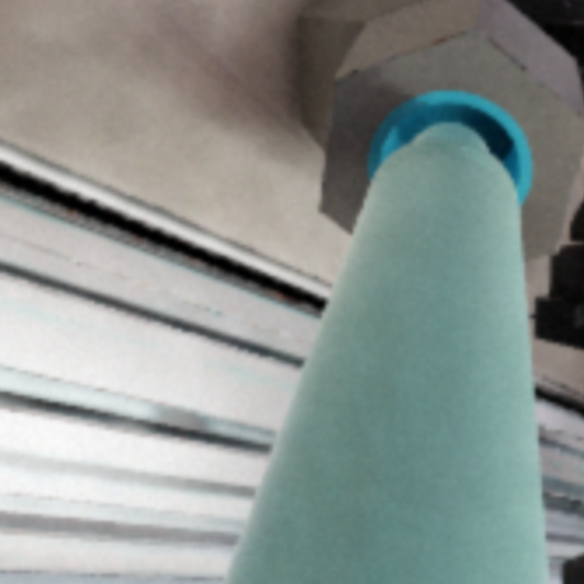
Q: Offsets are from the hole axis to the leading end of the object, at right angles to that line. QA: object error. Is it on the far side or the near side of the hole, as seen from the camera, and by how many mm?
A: Near side, 3.8 mm
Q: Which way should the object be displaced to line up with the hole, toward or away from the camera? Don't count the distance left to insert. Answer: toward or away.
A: away
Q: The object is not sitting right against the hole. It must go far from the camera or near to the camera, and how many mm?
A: Far from the camera, by 3.8 mm.
